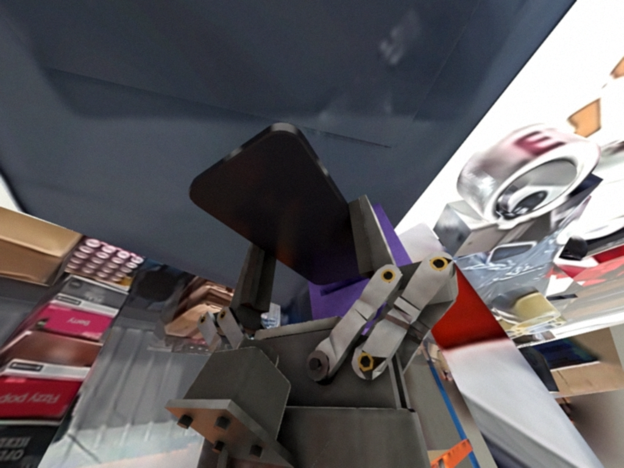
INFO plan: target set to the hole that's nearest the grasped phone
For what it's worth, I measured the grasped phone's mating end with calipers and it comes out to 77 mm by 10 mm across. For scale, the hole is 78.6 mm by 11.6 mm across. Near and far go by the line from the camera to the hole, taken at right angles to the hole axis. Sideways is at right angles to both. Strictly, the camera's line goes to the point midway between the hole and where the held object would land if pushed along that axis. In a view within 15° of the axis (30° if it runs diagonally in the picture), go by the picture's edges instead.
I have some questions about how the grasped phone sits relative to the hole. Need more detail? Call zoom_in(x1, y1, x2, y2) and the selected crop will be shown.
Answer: zoom_in(190, 80, 480, 370)
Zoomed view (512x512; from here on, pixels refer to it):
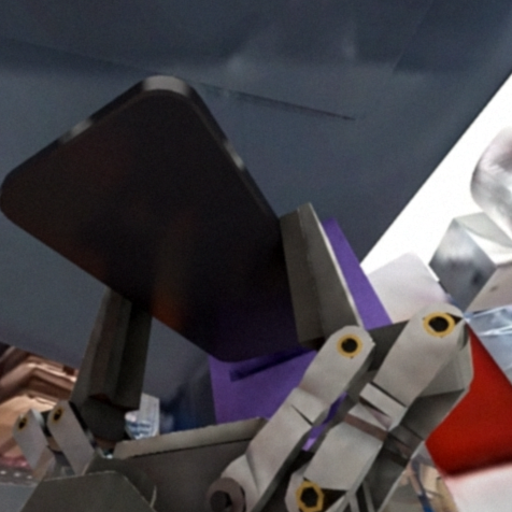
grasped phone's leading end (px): (280,344)
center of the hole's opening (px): (284,352)
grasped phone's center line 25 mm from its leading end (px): (263,327)
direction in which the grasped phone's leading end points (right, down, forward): [0.51, 0.51, 0.69]
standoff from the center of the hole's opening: 8.8 mm
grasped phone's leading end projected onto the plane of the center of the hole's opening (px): (286,350)
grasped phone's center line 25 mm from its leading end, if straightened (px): (262,326)
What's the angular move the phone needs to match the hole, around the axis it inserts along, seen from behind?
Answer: 7.9 degrees counterclockwise
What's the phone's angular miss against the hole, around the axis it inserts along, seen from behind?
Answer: 7.9 degrees clockwise
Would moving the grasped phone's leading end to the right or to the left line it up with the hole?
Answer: left
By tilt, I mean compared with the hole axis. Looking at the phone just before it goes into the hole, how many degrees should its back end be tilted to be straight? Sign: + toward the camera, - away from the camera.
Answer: -2.3°
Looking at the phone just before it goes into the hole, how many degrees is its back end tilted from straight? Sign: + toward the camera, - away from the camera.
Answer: +2.3°
